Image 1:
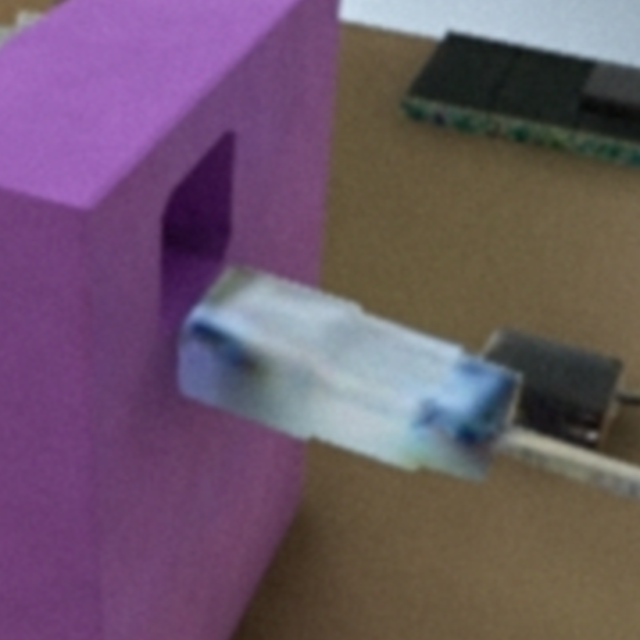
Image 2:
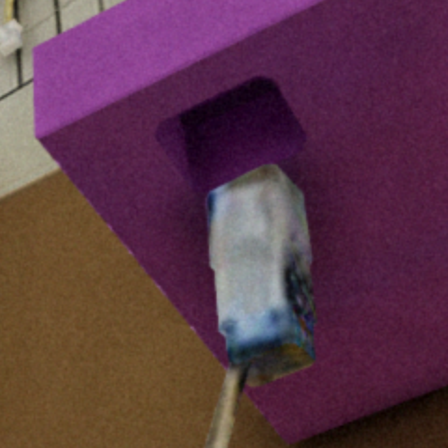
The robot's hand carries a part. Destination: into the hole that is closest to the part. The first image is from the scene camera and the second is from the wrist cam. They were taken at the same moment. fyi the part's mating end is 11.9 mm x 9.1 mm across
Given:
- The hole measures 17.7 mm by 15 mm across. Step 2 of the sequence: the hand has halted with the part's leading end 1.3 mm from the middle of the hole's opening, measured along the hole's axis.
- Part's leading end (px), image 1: (203, 326)
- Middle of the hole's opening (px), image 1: (198, 229)
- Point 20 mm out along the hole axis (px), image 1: (411, 278)
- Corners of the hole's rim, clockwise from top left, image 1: (236, 118), (230, 253), (159, 347), (161, 201)
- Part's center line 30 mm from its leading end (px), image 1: (514, 421)
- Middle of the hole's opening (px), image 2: (231, 137)
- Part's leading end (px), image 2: (253, 192)
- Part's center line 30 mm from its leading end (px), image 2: (278, 366)
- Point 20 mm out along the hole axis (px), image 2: (252, 240)
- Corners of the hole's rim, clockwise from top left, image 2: (147, 127), (268, 70), (313, 146), (198, 198)
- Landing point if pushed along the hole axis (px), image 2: (252, 185)
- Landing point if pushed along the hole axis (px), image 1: (190, 322)
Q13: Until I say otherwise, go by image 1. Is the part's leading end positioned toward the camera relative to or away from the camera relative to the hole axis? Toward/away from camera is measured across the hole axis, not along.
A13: Away
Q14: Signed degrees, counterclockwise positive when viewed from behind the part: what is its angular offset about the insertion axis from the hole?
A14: +8
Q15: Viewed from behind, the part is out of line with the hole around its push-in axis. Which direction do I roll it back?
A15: Clockwise
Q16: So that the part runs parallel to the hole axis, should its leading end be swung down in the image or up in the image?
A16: Down
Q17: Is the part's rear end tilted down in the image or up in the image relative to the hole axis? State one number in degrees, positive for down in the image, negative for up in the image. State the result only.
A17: 4
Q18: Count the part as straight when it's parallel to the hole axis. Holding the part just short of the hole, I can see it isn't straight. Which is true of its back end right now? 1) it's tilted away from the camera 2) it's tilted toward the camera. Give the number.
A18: 2
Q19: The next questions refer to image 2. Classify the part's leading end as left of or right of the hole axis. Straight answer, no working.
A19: Right
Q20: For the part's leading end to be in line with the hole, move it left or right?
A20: Left
